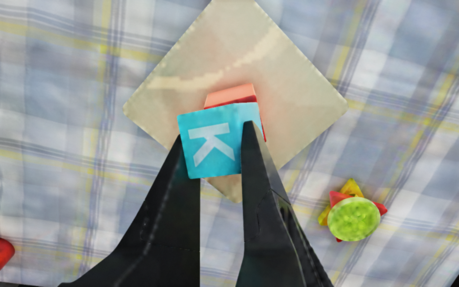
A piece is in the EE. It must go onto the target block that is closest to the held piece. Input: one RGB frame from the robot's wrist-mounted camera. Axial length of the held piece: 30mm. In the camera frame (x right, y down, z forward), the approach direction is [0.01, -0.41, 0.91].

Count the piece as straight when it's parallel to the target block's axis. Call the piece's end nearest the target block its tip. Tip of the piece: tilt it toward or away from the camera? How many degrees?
Toward, 16°
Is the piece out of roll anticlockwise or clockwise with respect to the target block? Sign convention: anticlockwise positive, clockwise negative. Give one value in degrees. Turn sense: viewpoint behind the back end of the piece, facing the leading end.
-1
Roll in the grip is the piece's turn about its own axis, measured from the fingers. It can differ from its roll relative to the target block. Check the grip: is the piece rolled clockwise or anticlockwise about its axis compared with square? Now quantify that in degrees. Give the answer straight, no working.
Clockwise, 1°
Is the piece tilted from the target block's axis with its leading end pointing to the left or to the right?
Right
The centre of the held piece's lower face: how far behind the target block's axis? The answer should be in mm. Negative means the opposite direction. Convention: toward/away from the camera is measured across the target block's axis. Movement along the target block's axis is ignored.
-0.3
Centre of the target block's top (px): [235, 126]
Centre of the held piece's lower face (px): [236, 134]
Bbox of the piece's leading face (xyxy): [206, 101, 268, 165]
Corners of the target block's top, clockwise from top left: [202, 108], [255, 94], [267, 142], [217, 154]
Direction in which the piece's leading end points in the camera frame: [0.38, -0.14, 0.91]
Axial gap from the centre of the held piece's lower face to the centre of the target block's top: 13.9 mm
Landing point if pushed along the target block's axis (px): [236, 125]
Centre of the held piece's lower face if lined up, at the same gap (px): [236, 135]
